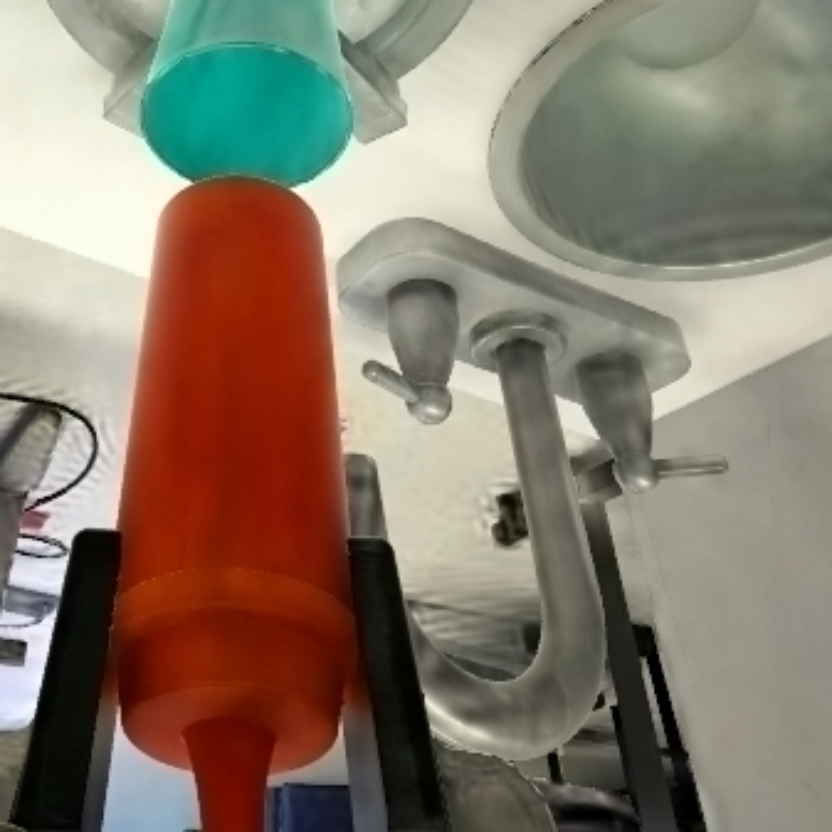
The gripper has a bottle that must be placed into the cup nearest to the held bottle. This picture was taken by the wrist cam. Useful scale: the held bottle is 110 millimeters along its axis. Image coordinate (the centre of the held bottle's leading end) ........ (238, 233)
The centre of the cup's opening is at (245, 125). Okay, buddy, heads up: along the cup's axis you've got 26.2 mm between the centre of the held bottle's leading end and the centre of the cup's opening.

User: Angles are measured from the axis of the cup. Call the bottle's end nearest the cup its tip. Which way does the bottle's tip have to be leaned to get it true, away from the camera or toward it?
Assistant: Toward

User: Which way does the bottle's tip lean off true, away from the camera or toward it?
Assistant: Away

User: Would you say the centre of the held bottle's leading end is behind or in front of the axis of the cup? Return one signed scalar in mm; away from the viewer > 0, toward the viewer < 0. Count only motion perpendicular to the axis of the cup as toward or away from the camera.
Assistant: 6

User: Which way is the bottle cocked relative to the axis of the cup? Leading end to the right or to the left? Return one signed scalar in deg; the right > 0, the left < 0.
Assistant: 0

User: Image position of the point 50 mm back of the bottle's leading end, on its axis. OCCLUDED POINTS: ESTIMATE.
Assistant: (226, 448)

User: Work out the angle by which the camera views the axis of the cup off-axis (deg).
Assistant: 45 deg

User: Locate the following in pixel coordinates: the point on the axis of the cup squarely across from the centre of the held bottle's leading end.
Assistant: (240, 215)
